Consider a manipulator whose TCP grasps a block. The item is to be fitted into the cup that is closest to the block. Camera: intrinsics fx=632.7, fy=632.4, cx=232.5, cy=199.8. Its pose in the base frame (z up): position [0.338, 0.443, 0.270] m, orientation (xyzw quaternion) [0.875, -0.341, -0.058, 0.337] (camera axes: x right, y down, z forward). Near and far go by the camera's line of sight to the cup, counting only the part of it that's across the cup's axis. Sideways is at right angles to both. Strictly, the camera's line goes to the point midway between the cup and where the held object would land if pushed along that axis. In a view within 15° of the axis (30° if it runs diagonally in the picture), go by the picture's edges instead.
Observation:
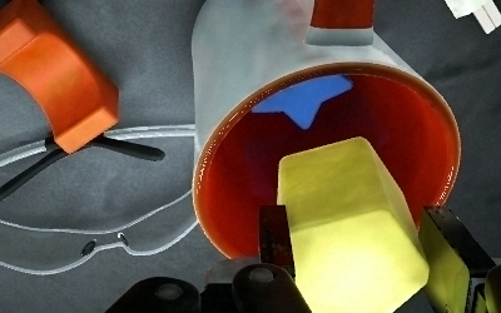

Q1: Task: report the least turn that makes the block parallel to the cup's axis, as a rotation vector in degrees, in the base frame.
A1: [12, 2, 0]
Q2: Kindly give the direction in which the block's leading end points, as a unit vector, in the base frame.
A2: [0.04, -0.20, -0.98]
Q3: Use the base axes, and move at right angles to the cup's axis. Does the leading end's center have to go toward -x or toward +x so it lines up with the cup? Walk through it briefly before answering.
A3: Move to the right ≈ -0.8 mm, along [0.95, -0.30, 0.00]
Move away from the viewer ≈ 7.2 mm, along [-0.30, -0.95, 0.00]
x: -0.8 × 0.95 + 7.2 × -0.3 = -2.9 mm
Final answer: -x
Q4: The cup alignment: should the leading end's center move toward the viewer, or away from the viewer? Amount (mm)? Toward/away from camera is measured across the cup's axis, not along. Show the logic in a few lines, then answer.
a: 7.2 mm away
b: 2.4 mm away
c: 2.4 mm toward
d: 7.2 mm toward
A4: Leading end at [334, 194], cup at [328, 186]
Gap along the axis ≈ 12.2 mm
Pushed straight in, it lands at [325, 170]
Its miss has a component of 16.6 px toward the viewer
Scale that way ≈ 2.32 px/mm
Offset = 16.6 / 2.32 = 7.2 mm
Final answer: a
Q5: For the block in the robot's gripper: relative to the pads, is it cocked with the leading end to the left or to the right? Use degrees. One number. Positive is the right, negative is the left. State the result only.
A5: +1
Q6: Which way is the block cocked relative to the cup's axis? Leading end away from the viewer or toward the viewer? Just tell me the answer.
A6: Away
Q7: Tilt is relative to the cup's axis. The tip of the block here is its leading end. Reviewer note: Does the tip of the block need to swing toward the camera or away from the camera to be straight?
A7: The tip needs to swing 10° toward the camera.
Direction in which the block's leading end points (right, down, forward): [0.03, -0.53, 0.85]
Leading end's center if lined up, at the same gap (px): [338, 210]
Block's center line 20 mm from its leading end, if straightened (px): [352, 237]
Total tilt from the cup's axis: 12 deg
